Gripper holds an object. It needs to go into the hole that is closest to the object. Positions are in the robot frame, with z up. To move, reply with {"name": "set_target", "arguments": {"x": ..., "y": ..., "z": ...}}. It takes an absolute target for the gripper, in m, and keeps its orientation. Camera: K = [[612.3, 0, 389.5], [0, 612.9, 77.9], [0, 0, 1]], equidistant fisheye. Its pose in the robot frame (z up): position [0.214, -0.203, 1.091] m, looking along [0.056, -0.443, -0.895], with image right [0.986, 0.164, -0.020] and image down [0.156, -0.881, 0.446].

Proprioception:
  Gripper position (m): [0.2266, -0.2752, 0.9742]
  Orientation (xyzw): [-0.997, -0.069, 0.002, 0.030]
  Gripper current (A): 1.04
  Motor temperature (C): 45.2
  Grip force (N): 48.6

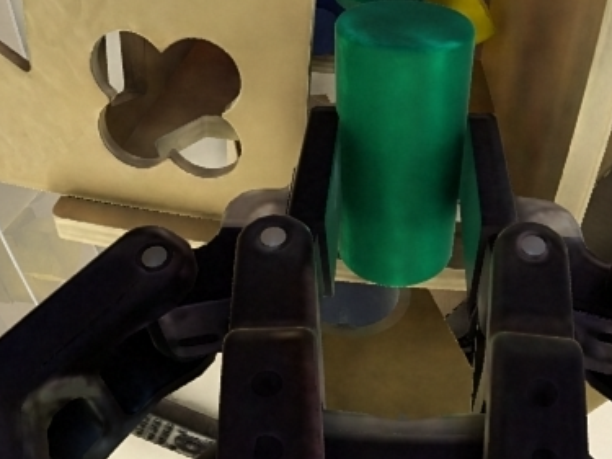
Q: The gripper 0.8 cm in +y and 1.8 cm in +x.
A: {"name": "set_target", "arguments": {"x": 0.2446, "y": -0.2672, "z": 0.9742}}
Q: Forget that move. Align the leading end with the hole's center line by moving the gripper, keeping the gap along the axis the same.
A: {"name": "set_target", "arguments": {"x": 0.2158, "y": -0.2758, "z": 0.9581}}
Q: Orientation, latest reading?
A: [-0.997, -0.069, 0.002, 0.030]
